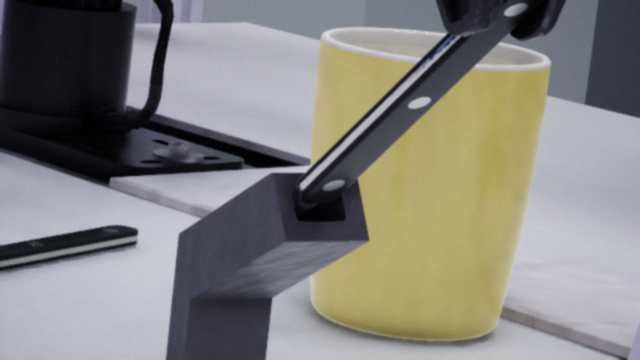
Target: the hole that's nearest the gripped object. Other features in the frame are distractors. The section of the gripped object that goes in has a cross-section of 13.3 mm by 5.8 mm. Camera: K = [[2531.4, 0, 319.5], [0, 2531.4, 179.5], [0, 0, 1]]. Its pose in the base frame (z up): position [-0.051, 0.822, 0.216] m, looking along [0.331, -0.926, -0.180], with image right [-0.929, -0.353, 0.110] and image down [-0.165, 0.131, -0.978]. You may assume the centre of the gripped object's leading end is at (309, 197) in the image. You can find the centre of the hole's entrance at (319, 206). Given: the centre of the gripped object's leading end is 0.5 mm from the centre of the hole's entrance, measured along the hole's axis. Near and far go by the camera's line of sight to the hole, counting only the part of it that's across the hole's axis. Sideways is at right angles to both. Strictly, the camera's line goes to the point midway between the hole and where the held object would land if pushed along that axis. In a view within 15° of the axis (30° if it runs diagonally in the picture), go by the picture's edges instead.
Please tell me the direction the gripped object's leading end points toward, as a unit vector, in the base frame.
[0.62, -0.45, -0.65]

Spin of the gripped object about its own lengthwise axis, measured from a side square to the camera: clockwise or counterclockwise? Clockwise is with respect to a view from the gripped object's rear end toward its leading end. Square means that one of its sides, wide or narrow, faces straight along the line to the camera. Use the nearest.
Clockwise

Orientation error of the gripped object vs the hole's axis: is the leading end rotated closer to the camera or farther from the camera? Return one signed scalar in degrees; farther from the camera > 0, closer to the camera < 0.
-4

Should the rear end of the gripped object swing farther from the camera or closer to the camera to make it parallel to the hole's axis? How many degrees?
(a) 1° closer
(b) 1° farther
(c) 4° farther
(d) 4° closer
d

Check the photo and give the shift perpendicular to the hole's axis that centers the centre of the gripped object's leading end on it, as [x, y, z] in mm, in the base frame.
[-2.8, -1.6, -2.1]

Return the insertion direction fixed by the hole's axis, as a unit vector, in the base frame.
[0.69, -0.51, -0.52]
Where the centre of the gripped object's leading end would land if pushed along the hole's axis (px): (308, 197)

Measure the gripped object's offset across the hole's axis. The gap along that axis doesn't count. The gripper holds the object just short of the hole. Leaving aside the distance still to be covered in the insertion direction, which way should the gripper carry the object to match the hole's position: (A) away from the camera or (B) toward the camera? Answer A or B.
A

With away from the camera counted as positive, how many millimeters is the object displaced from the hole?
-2 mm
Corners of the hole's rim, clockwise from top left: (291, 190), (340, 190), (346, 221), (296, 221)
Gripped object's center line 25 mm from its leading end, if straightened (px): (356, 167)
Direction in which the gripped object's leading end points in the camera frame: [-0.49, 0.47, 0.73]

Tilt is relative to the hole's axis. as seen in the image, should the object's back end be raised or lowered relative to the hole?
it should be lowered.
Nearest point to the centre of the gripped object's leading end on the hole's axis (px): (319, 205)

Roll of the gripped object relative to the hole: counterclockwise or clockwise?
Counterclockwise
